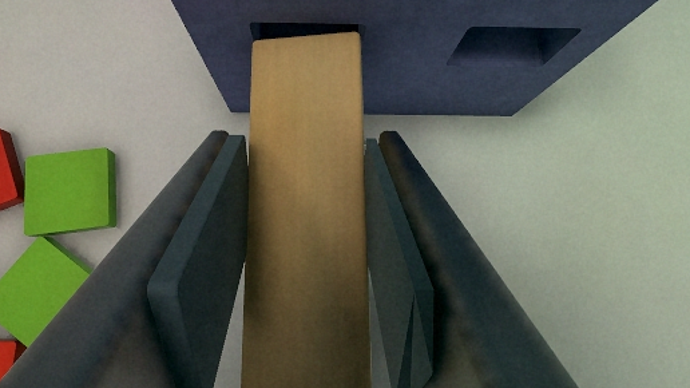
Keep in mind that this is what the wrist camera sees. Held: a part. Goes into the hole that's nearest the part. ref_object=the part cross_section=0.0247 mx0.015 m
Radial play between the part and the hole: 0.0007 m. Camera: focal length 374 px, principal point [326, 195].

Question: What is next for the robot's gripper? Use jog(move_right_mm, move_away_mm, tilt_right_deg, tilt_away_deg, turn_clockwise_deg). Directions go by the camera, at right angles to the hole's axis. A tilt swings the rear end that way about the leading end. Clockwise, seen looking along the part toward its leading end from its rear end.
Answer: jog(-0.4, -0.5, -1, 0, 9)

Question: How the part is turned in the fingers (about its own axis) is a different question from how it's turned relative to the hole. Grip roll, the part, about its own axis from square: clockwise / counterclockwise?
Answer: counterclockwise
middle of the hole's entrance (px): [308, 45]
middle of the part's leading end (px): [310, 52]
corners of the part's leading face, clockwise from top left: [251, 38], [359, 28], [361, 65], [268, 72]
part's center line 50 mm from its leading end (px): [310, 262]
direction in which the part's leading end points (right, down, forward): [-0.01, -0.98, 0.21]
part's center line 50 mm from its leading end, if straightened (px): [307, 262]
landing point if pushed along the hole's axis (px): [310, 46]
